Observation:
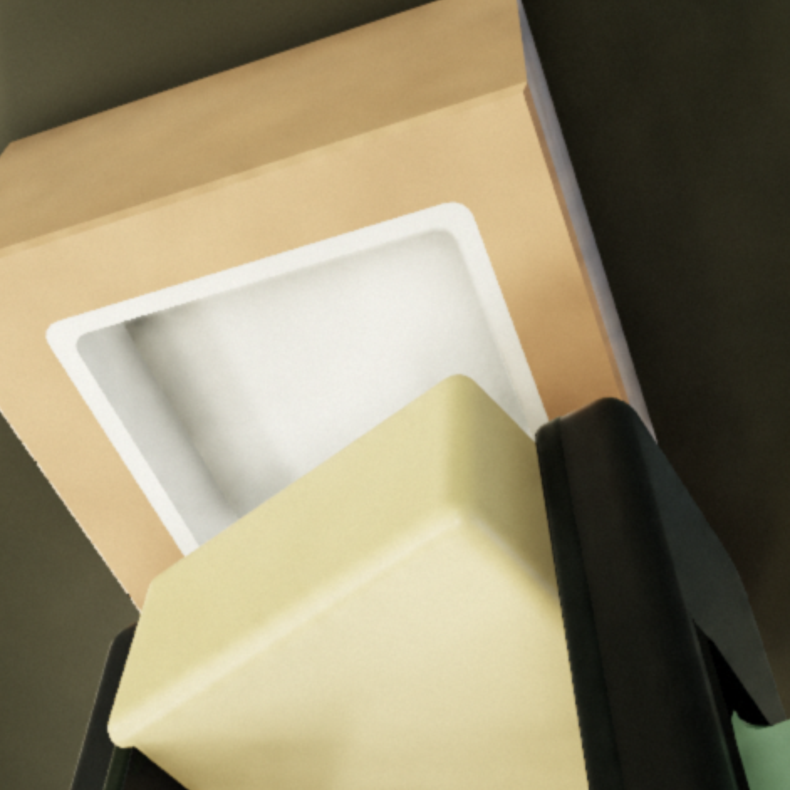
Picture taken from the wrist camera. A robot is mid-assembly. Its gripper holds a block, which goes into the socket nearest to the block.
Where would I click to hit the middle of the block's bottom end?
[425, 587]
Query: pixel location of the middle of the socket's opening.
[329, 429]
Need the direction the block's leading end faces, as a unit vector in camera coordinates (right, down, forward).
[-0.03, -0.57, 0.82]
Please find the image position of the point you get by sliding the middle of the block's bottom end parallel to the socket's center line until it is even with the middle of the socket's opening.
[429, 466]
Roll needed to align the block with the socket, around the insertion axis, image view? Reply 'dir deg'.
cw 21
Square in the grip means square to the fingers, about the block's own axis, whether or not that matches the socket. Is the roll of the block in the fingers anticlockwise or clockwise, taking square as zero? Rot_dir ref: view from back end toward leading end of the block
anticlockwise
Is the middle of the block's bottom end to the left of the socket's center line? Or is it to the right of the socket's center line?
right
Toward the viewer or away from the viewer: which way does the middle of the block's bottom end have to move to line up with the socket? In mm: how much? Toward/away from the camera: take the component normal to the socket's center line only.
toward, 3.2 mm
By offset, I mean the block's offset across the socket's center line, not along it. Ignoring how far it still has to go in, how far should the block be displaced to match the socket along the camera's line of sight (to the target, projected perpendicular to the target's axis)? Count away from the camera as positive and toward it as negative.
-3.2 mm
